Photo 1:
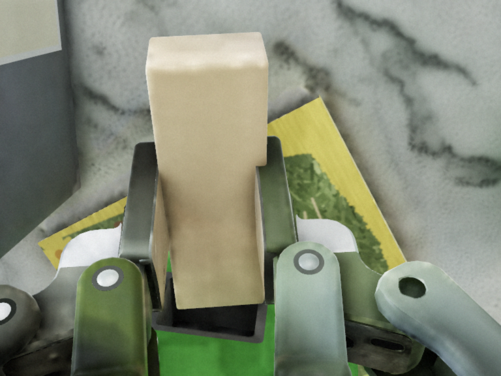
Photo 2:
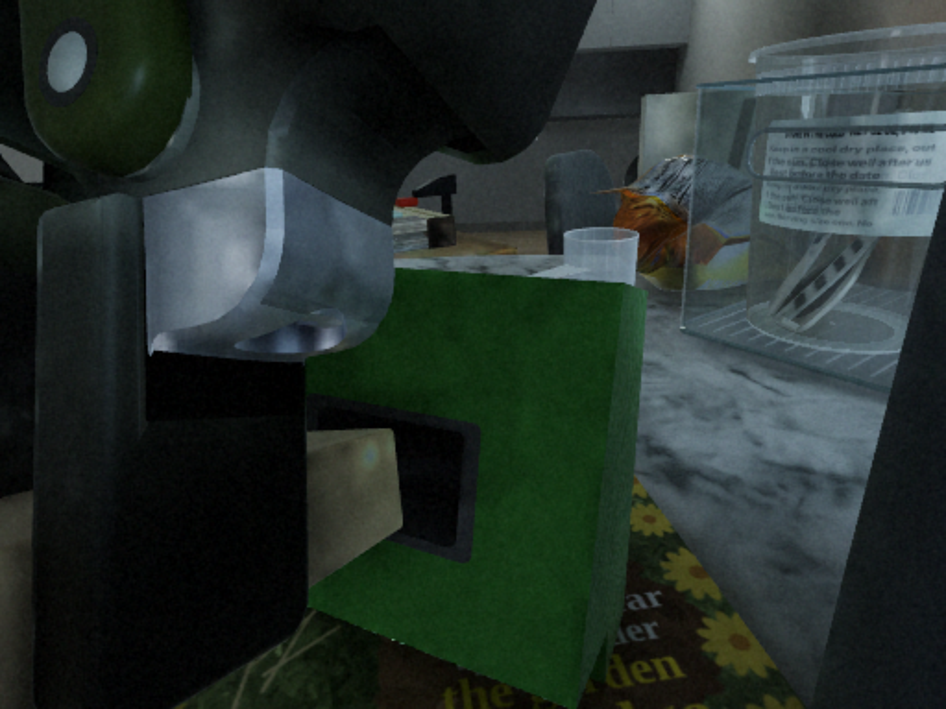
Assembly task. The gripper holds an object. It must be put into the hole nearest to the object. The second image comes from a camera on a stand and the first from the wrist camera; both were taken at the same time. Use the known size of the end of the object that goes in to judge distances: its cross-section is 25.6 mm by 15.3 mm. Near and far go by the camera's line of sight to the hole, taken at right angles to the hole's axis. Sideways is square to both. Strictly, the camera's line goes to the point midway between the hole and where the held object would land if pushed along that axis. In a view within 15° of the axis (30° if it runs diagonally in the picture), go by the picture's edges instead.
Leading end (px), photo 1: [219, 287]
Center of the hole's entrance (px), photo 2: [383, 473]
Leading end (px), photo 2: [331, 477]
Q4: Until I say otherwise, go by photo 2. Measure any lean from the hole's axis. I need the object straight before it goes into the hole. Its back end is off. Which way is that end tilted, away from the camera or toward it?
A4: Toward the camera.
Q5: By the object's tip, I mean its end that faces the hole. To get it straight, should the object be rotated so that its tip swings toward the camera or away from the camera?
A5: Toward the camera
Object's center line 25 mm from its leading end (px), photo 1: [213, 224]
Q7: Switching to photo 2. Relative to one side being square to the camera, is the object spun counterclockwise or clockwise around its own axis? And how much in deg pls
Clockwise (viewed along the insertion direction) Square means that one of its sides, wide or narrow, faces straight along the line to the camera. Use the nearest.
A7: 18° clockwise
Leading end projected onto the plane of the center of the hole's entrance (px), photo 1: [219, 309]
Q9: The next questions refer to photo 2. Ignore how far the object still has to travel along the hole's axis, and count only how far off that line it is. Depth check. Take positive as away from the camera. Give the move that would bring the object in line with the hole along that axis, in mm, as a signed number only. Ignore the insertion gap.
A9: -2.2
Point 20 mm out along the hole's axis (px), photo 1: [209, 259]
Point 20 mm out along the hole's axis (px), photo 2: [302, 508]
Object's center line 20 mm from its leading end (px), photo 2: [235, 515]
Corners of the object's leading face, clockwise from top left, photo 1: [177, 271], [259, 265], [264, 304], [176, 310]
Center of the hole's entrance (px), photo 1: [209, 305]
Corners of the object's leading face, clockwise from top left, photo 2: [264, 432], [396, 427], [405, 527], [272, 523]
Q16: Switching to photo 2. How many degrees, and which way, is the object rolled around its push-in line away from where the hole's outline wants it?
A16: 12° counterclockwise.
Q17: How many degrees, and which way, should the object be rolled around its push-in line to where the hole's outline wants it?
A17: 12° clockwise.
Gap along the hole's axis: 10.0 mm
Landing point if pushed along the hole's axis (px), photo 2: [368, 463]
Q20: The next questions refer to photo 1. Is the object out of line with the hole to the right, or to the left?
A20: right
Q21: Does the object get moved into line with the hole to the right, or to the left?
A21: left
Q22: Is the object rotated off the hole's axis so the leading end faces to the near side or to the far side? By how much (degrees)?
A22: 1° to the far side
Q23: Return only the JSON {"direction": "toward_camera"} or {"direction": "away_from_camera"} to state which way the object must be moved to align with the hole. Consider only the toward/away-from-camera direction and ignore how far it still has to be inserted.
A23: {"direction": "away_from_camera"}
